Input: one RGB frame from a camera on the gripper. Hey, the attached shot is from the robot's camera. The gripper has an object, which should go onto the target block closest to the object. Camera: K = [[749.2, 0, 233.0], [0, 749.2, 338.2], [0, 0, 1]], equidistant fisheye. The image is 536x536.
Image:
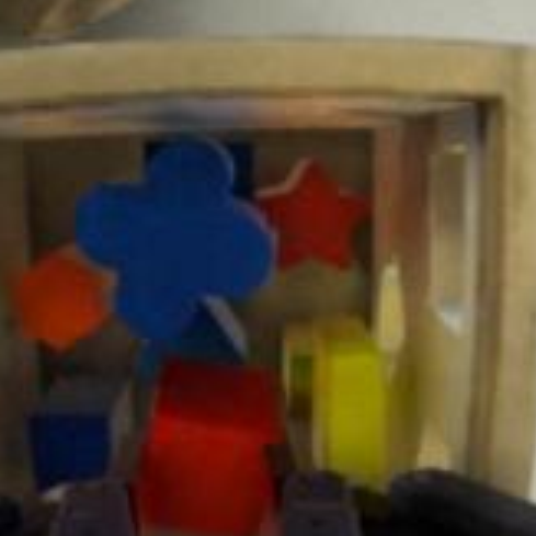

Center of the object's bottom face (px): x=208, y=414
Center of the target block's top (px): x=191, y=365
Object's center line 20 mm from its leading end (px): x=209, y=450
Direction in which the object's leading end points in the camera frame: [-0.04, -0.35, 0.94]
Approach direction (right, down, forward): [0.02, -0.24, 0.97]
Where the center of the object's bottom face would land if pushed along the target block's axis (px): x=213, y=381
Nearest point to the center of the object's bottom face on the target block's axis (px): x=182, y=396
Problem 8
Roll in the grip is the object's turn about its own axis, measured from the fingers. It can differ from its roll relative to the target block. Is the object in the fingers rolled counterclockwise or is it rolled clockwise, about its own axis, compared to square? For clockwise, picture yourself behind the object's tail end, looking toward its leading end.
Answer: Clockwise
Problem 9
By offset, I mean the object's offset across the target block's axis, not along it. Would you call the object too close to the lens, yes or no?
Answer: No
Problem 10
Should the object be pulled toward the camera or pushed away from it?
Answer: pulled
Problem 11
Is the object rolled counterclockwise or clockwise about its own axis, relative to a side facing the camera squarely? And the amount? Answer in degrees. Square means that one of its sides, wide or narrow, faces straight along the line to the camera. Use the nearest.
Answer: 12 deg clockwise
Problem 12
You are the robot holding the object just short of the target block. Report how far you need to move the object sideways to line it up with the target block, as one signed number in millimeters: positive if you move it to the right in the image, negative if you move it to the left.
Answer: -7 mm
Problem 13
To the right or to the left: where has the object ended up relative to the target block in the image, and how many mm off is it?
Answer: To the right, 7 mm
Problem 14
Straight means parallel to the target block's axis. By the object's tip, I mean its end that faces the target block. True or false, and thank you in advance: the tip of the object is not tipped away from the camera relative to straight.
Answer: True
